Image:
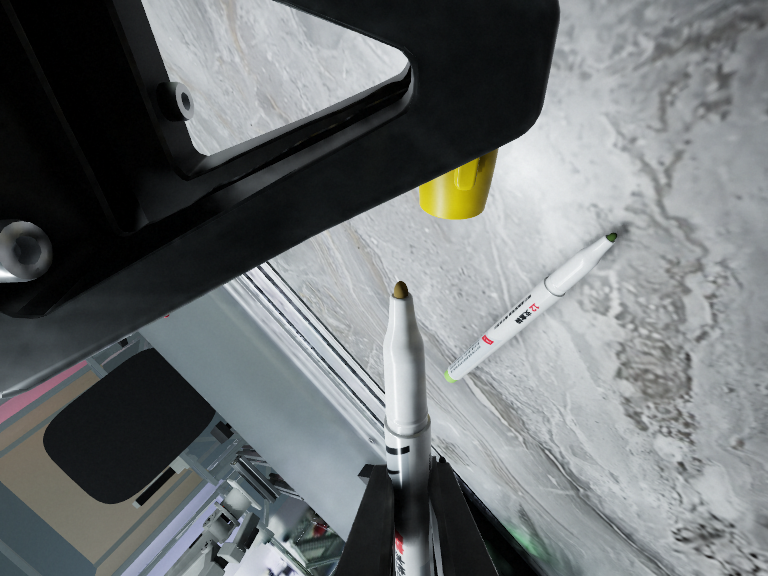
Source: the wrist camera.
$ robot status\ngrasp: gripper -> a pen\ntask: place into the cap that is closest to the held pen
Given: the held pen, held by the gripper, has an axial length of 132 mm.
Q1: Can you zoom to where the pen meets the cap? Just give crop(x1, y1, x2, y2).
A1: crop(210, 120, 490, 400)
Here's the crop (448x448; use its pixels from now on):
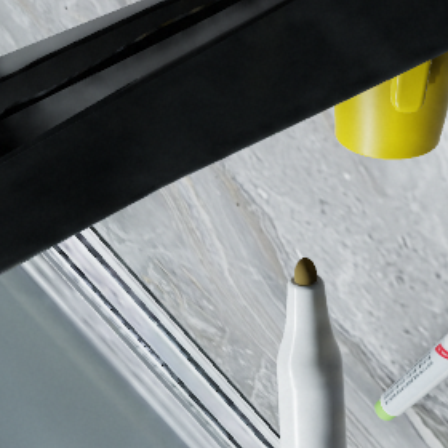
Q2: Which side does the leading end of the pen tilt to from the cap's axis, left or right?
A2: left
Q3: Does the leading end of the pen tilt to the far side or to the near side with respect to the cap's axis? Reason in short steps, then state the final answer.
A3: Leading end at (304, 258)
20 mm back along its center line: (311, 404)
If it were straight, that would be at (301, 378)
The difference has a component of 28.2 px to the near side
At about 6.15 px/mm, that's 28.2 / 6.15 = 4.6 mm
Its tail end leans asin(4.6 / 20) = 13° that way, so its leading end points to the far side
Answer: far side
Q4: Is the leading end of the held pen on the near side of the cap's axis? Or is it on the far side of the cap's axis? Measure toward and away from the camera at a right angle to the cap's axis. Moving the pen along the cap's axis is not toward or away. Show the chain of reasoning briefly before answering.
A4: Leading end at (304, 258), cap at (386, 134)
Gap along the axis ≈ 12.0 mm
Pushed straight in, it lands at (307, 161)
Its miss has a component of 30.8 px to the near side
Scale that way ≈ 4.7 px/mm
Offset = 30.8 / 4.7 = 6.6 mm
Answer: near side
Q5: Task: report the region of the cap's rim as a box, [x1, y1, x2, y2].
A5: [341, 114, 433, 157]
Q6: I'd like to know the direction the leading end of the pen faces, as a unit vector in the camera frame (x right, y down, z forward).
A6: [-0.06, -0.90, -0.43]
